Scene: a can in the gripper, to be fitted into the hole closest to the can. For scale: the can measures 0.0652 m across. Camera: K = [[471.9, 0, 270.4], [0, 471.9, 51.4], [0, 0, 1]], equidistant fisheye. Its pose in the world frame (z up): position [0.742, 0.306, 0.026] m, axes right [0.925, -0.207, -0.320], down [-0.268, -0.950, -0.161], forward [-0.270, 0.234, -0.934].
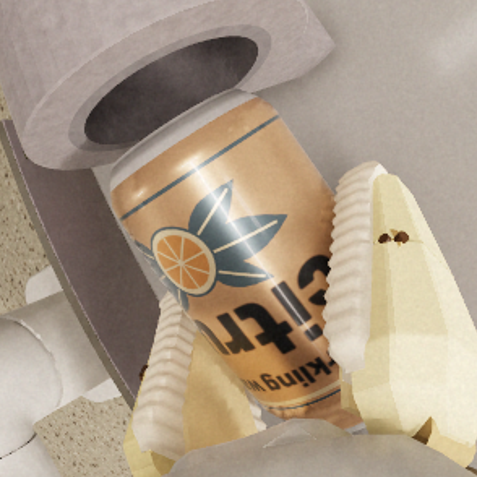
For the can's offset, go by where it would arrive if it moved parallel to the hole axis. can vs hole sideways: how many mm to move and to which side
5.4 mm, right
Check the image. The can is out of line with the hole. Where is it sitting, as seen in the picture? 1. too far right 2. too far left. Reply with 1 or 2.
2
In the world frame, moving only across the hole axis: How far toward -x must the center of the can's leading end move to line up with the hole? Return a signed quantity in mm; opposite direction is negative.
-6.5
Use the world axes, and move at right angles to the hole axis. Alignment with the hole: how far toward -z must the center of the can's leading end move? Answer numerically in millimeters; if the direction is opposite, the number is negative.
-2.0
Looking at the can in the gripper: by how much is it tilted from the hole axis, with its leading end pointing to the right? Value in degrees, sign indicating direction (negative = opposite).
-5
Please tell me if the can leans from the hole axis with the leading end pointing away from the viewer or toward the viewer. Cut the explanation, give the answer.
Toward
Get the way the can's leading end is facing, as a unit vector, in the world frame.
[-0.34, 0.92, 0.18]
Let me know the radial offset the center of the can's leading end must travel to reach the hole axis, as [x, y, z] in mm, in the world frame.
[6.5, 2.4, 2.0]
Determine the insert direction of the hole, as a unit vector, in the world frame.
[-0.34, 0.94, 0.00]
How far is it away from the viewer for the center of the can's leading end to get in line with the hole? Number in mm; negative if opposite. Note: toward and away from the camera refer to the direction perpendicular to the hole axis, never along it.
-4.7
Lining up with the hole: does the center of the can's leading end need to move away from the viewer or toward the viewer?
Toward
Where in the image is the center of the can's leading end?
(174, 129)
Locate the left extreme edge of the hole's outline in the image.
(89, 140)
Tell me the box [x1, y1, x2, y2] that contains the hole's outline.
[84, 36, 257, 144]
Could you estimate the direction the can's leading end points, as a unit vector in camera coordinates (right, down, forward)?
[-0.57, -0.81, 0.14]
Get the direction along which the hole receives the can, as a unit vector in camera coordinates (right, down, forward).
[-0.51, -0.80, 0.31]
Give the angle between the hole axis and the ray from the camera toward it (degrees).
71°
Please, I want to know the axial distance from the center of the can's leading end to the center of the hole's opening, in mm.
9.3 mm
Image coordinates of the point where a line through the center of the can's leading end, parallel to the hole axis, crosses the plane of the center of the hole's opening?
(162, 107)
